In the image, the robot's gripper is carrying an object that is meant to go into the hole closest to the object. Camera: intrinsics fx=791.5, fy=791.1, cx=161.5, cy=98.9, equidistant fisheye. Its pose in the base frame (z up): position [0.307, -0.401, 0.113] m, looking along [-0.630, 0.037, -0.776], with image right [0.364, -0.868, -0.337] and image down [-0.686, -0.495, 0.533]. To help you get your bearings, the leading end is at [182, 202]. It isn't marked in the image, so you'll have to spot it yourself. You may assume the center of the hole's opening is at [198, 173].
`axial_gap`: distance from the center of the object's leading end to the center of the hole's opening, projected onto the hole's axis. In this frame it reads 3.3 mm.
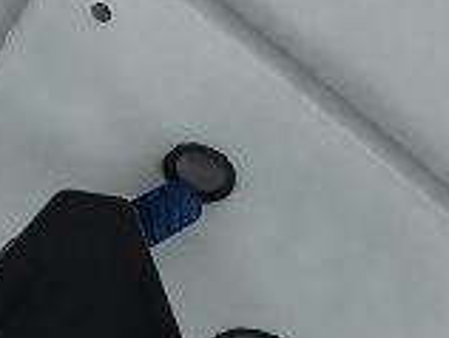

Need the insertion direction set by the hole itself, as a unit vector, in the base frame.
[0.00, 0.00, -1.00]
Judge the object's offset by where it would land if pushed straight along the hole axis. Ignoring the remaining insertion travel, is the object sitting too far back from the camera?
Yes.
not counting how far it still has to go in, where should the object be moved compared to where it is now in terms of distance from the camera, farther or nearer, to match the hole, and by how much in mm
nearer, 4.4 mm
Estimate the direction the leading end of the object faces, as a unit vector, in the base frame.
[-0.12, -0.41, -0.91]
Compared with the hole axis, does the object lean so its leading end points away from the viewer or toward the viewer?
away
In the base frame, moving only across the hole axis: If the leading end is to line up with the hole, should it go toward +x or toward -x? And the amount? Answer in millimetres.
4.5 mm +x
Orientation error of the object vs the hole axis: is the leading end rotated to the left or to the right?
right
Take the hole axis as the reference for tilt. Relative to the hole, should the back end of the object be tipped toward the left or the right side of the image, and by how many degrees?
Toward the right side, 23 degrees
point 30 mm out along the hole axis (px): [134, 301]
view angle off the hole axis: 43 degrees
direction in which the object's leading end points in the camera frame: [0.62, -0.20, 0.76]
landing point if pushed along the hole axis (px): [188, 189]
